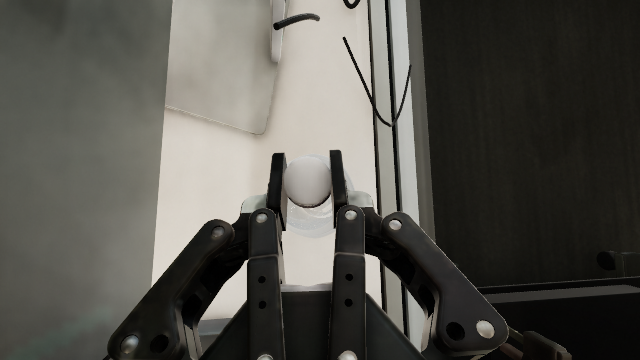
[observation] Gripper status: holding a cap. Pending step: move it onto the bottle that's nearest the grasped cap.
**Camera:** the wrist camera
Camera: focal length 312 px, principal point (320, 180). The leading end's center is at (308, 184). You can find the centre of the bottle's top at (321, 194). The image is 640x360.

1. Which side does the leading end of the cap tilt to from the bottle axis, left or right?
Right
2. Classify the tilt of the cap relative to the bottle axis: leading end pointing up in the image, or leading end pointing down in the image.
Down
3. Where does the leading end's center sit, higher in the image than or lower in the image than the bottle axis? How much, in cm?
Higher, 0.57 cm
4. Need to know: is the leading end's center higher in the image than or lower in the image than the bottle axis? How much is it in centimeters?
Higher, 0.57 cm
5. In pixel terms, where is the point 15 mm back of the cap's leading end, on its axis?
(307, 180)
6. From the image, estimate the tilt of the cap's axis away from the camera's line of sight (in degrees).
7 degrees
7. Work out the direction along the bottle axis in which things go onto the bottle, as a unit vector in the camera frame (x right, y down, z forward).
[-0.12, 0.07, 0.99]
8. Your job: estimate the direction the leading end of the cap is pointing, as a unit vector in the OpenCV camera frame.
[0.00, 0.13, 0.99]
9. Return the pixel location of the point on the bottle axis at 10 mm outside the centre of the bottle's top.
(323, 194)
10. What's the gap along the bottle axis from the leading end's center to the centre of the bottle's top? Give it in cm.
Can't tell exactly from nearly end-on: about 0.00 to 1.90 cm. A look from the side would settle it.
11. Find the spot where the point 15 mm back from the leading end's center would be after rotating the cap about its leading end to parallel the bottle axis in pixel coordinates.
(311, 182)
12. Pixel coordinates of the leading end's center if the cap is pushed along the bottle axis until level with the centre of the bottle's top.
(307, 184)
